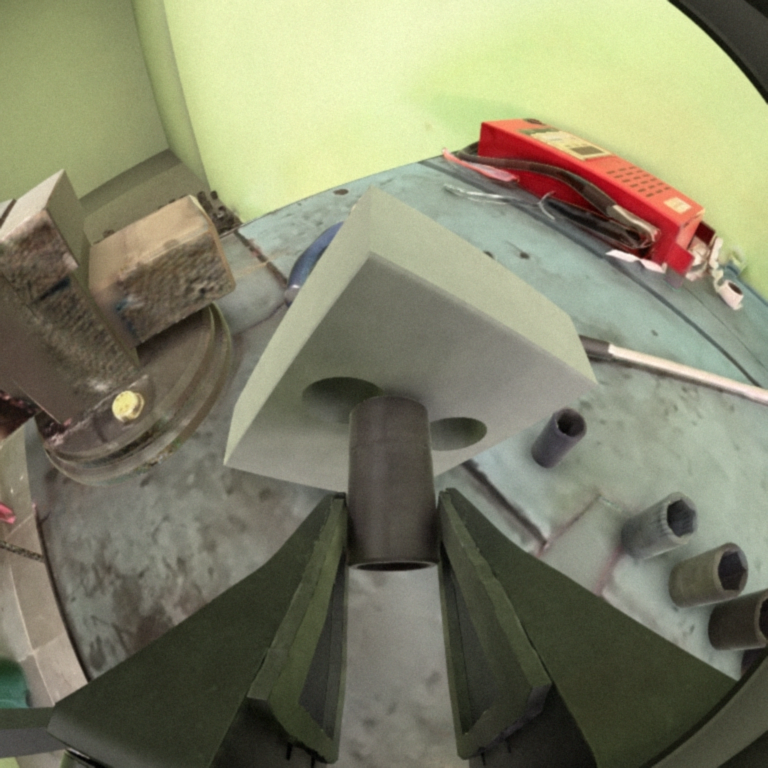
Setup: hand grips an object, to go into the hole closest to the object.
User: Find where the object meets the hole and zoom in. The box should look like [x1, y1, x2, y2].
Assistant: [200, 270, 550, 620]
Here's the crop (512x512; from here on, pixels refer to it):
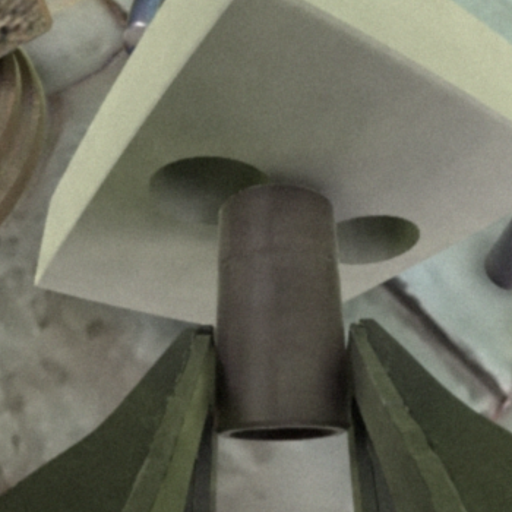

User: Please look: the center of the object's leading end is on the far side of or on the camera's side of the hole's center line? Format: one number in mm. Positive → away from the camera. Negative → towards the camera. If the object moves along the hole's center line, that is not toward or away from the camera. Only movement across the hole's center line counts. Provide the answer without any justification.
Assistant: 4

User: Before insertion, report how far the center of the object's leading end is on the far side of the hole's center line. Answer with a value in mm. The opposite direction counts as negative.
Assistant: 4

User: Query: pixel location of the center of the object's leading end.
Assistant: [276, 211]

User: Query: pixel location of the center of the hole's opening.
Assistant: [211, 193]

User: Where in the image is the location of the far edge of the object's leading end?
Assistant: [273, 238]

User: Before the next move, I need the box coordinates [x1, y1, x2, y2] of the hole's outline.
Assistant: [146, 156, 275, 224]

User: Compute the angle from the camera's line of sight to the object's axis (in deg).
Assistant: 60°

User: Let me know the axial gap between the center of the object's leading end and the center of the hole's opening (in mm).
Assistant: 1 mm

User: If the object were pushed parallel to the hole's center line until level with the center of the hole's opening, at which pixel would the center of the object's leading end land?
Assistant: [276, 206]

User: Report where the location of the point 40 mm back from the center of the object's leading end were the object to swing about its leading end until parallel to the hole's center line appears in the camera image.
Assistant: [283, 420]
